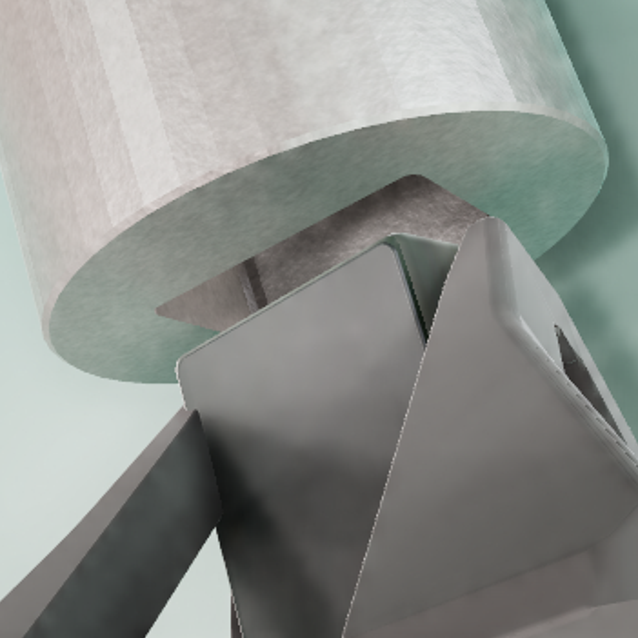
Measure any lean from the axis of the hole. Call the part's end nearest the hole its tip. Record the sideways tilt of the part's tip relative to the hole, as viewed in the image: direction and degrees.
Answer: Right, 2°
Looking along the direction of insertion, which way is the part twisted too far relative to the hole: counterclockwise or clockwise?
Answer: counterclockwise
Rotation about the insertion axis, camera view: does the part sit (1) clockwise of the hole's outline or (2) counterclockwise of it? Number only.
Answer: 2
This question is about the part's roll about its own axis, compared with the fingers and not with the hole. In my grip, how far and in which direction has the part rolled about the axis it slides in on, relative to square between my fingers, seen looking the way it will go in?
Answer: 11° counterclockwise
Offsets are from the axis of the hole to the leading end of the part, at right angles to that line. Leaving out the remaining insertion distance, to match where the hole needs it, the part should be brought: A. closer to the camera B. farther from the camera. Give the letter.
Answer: B
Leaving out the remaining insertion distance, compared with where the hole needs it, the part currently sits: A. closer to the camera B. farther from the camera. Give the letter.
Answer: A
